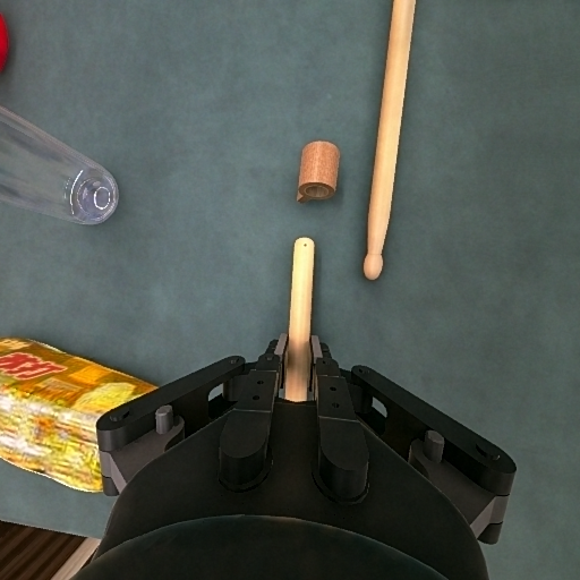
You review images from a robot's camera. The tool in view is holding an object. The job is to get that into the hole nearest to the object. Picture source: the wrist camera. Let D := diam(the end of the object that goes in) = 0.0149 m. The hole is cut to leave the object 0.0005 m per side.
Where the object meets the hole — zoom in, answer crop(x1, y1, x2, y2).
crop(200, 140, 380, 320)
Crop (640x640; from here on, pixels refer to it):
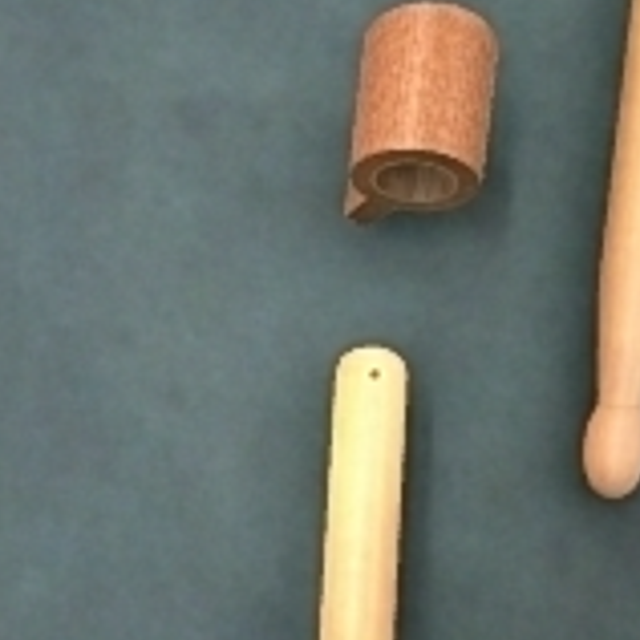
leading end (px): (372, 350)
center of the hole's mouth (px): (414, 182)
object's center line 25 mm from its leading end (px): (366, 466)
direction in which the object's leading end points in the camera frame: [0.06, -0.99, 0.08]
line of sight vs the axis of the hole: 64.9°
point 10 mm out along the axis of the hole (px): (408, 232)
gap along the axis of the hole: 33 mm
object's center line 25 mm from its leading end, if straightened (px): (359, 467)
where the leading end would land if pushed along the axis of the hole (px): (391, 194)

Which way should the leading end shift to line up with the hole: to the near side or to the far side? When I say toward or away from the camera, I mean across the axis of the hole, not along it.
near side

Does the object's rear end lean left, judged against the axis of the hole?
no

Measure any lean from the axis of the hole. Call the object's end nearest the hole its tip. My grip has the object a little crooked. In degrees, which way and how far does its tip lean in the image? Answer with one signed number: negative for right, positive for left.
3.4°

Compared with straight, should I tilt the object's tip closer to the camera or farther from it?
Closer to the camera.

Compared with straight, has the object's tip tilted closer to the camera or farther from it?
Farther from the camera.
